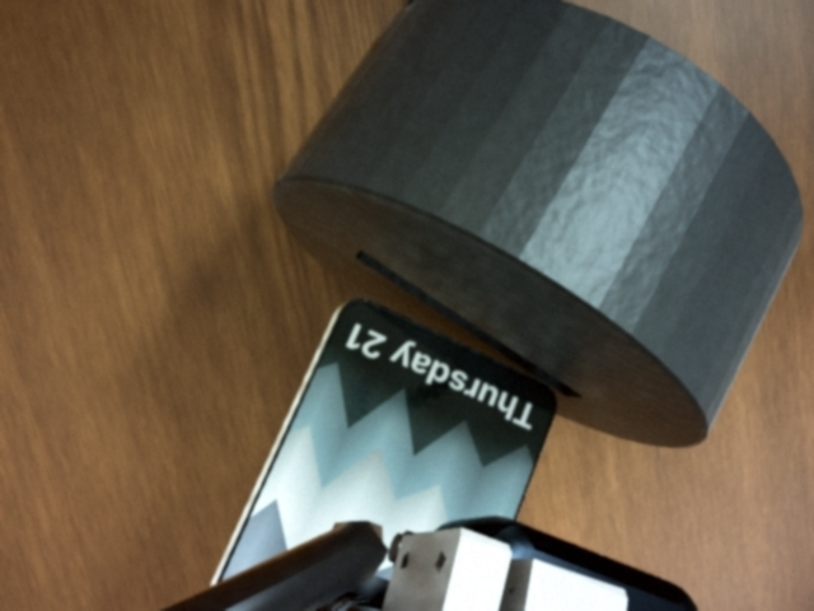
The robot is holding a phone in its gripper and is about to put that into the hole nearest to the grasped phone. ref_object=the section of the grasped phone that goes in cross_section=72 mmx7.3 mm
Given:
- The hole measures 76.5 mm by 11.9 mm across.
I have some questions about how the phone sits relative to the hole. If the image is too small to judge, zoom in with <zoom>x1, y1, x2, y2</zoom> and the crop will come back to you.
<zoom>250, 141, 720, 611</zoom>
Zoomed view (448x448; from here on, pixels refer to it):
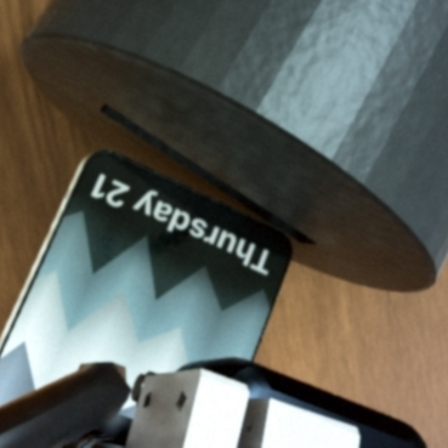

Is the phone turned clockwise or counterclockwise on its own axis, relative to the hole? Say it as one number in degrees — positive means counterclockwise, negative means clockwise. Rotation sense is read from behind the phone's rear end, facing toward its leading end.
-2.2

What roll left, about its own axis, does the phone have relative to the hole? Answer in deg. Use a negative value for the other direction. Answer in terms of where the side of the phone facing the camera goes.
-2.2

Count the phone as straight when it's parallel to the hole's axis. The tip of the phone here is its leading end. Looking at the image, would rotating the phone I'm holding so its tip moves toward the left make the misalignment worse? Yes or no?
Yes

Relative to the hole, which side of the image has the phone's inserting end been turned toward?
Left

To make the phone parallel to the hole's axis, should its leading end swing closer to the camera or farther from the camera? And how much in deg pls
1.7° farther

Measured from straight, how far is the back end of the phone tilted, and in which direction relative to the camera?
1.7°, away from the camera

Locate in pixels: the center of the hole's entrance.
(208, 177)

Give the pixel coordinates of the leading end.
(197, 190)

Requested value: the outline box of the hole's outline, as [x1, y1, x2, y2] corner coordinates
[99, 103, 319, 244]

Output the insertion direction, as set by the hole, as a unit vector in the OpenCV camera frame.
[0.52, -0.83, 0.20]

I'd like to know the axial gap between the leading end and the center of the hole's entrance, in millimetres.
5

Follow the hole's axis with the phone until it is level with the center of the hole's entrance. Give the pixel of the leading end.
(205, 177)

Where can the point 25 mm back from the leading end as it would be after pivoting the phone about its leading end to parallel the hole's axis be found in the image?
(155, 261)

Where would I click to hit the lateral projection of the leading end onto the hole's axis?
(200, 190)
